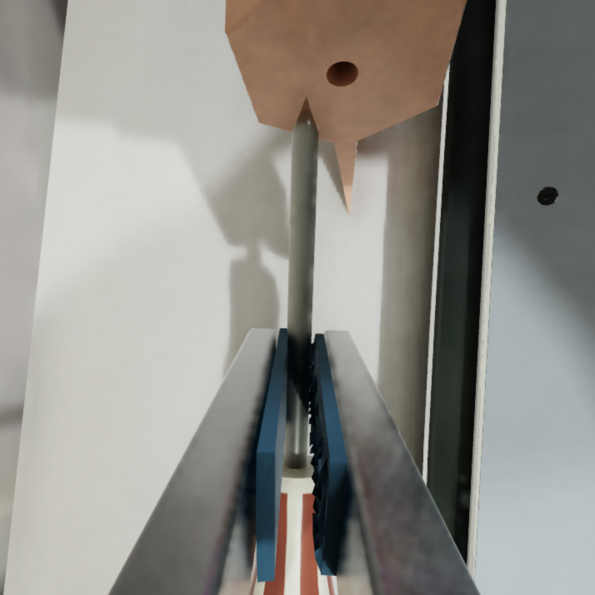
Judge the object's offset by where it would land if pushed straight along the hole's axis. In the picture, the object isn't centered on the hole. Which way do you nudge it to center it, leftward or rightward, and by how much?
Rightward, 7.1 mm

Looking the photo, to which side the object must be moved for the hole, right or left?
Right

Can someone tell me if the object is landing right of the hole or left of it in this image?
It's landing left of it.

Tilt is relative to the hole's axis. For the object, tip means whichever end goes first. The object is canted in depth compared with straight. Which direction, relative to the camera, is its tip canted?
Toward the camera

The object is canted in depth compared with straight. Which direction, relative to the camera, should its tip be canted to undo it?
Away from the camera
